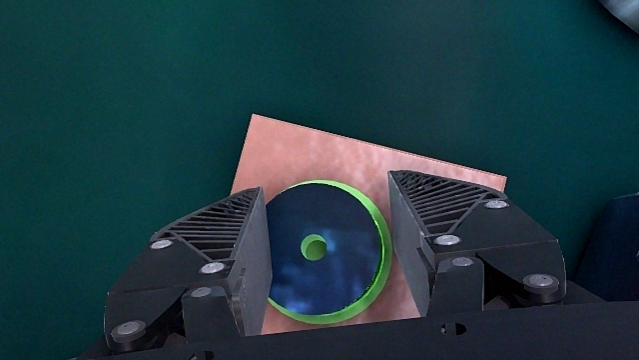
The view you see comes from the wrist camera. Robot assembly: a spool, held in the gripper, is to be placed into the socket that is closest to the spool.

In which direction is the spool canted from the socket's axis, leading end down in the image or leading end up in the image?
down
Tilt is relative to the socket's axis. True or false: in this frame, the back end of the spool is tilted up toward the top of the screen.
True
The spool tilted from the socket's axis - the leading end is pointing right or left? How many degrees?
right, 1.2 degrees
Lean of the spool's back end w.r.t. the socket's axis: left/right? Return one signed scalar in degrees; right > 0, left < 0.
-1.2
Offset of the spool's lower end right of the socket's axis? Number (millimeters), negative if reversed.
-1
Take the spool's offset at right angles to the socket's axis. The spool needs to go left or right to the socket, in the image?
Right
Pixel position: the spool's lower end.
(317, 252)
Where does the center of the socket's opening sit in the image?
(320, 251)
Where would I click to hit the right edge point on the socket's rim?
(384, 251)
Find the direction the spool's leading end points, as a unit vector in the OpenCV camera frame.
[0.08, 0.23, 0.97]
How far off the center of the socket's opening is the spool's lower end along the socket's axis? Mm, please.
Hard to tell from nearly end-on: probably 0 to 14 mm. A look from the side would settle it.
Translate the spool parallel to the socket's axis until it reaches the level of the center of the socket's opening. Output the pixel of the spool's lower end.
(318, 251)
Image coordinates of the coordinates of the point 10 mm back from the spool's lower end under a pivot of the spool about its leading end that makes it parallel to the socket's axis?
(315, 253)
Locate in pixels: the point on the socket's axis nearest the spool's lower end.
(319, 251)
